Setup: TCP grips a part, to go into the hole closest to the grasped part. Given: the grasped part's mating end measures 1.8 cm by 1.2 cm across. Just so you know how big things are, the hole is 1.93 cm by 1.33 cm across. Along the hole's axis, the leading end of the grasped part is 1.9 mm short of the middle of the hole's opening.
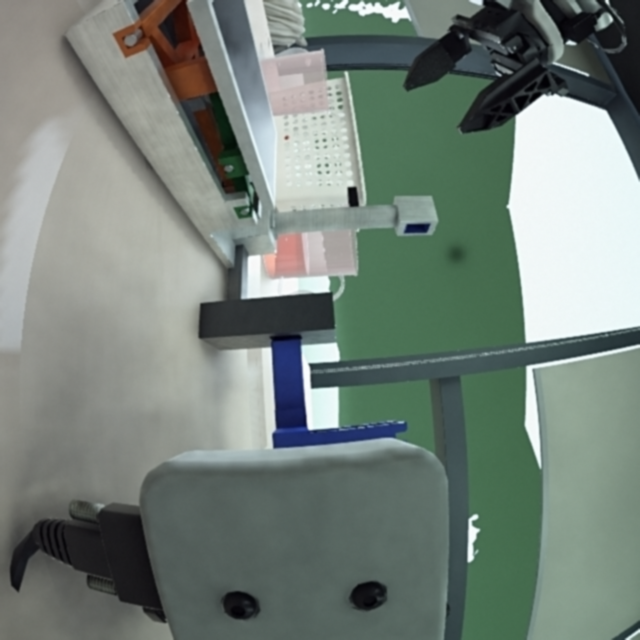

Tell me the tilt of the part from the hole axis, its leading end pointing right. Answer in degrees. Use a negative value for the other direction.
-1
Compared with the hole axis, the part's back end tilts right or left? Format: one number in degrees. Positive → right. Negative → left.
1
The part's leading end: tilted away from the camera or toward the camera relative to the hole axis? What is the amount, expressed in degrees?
Toward, 1 degree
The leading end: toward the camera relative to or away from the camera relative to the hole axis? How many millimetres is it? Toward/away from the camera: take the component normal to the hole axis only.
Hard to tell from this view: probably between 6 mm toward and 5 mm away. I'd look again from closer, or from another side.
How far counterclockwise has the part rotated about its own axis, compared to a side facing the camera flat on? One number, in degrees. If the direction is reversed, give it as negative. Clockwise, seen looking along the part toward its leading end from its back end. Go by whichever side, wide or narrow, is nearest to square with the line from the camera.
1
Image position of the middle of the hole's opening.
(286, 338)
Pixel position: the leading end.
(286, 341)
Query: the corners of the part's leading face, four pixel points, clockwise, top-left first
(270, 339), (300, 338), (300, 342), (272, 343)
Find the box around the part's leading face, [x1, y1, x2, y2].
[270, 338, 300, 343]
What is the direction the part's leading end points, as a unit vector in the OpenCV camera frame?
[-0.08, -0.96, 0.26]
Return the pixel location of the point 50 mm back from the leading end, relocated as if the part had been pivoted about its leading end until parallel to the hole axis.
(289, 423)
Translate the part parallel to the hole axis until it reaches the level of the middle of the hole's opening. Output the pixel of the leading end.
(286, 338)
